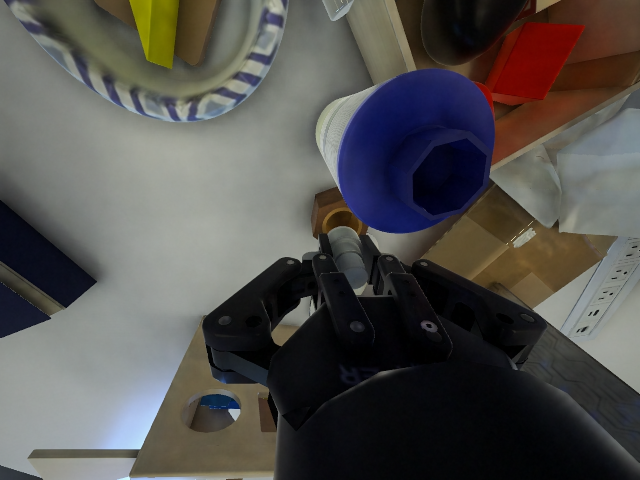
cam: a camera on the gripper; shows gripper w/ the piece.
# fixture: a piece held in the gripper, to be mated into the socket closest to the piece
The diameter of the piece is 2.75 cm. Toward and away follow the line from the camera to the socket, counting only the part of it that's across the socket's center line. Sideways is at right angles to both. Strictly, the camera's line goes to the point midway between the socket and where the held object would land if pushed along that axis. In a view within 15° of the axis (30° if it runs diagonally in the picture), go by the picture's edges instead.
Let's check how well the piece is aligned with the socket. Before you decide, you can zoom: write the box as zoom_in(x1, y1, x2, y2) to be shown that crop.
zoom_in(290, 190, 400, 300)
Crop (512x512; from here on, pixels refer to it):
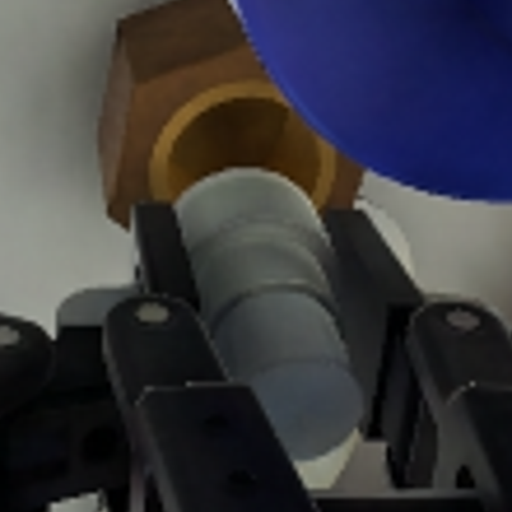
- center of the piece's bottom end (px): [239, 242]
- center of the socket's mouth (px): [243, 170]
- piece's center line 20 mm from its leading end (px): [259, 302]
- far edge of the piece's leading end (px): [264, 307]
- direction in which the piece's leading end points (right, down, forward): [-0.07, -0.45, 0.89]
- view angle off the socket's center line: 28 degrees
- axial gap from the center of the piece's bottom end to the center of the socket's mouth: 21 mm
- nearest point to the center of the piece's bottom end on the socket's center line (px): [265, 224]
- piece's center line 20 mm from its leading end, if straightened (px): [262, 307]
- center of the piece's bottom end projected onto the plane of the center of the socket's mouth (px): [219, 187]

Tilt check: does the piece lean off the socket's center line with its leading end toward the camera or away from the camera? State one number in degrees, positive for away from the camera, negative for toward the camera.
3

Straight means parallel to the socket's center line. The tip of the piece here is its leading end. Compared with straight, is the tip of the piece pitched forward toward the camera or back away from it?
The tip is pitched back away from the camera.
